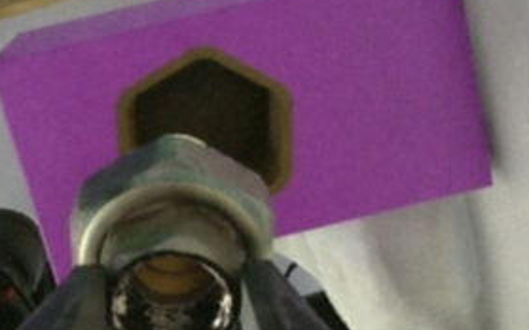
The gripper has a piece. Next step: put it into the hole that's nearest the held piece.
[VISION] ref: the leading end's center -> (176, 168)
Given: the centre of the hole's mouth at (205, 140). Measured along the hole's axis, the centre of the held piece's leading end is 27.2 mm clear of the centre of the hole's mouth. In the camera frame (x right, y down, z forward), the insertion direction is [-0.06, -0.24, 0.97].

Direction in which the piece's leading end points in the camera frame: [-0.04, -0.36, 0.93]
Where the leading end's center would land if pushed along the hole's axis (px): (176, 132)

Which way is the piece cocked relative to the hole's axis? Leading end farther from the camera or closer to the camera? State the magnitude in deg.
7.5 deg closer

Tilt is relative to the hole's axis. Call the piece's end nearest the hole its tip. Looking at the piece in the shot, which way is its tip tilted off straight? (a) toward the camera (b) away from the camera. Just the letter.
a

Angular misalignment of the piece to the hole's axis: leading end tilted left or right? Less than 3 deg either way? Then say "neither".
neither

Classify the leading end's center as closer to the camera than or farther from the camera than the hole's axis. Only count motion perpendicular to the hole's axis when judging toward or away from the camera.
Closer

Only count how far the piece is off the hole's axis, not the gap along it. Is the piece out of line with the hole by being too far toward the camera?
Yes
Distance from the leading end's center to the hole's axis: 8.3 mm
